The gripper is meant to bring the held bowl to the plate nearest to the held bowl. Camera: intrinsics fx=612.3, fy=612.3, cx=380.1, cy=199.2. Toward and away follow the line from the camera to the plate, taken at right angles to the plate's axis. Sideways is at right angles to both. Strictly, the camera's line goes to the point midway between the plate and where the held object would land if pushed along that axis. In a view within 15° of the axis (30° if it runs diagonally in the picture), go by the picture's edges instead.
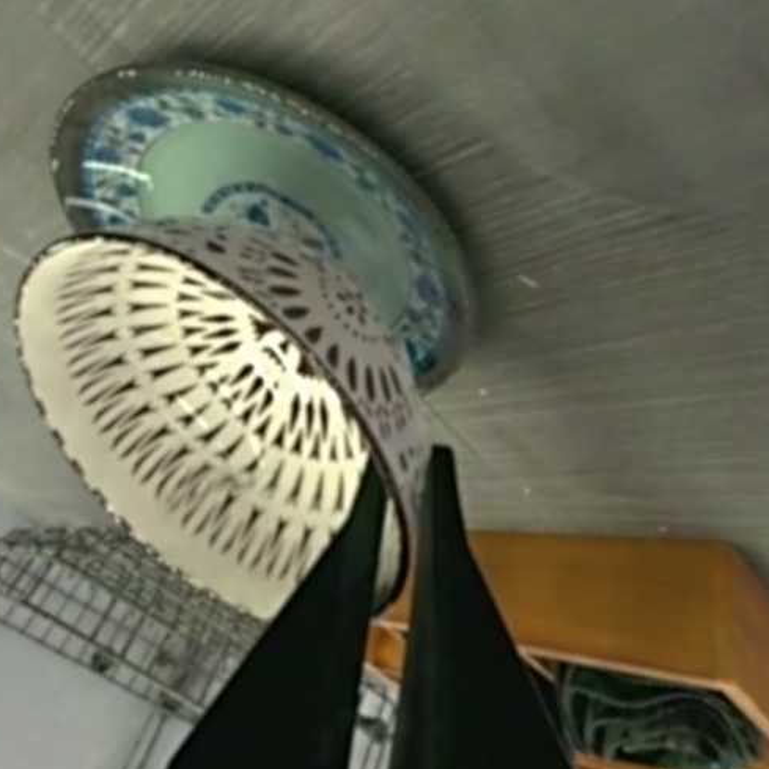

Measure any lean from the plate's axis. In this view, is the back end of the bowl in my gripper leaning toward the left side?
Yes
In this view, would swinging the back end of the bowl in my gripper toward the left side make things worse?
Yes
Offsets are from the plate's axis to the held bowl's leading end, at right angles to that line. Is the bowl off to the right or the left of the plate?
It's off to the right.
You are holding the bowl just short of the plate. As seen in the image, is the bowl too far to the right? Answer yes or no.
Yes
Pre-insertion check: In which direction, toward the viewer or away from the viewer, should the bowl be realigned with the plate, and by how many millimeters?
Away from the viewer, 13.4 mm
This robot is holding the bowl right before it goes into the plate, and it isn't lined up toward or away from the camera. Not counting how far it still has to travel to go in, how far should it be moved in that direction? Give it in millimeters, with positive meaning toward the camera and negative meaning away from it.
-13.4 mm
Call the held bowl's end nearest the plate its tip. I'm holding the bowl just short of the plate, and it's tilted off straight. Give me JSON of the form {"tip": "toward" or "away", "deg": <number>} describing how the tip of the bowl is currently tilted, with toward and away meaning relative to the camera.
{"tip": "away", "deg": 10}
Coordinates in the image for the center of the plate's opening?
(249, 271)
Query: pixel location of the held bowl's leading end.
(320, 313)
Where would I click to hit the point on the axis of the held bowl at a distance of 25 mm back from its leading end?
(274, 361)
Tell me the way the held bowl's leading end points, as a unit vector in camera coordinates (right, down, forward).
[0.45, -0.40, 0.80]
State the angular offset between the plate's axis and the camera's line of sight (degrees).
58
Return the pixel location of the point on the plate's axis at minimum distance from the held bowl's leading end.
(237, 289)
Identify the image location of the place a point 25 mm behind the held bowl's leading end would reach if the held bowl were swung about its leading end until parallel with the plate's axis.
(284, 379)
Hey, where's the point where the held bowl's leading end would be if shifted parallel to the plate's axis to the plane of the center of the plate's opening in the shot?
(331, 294)
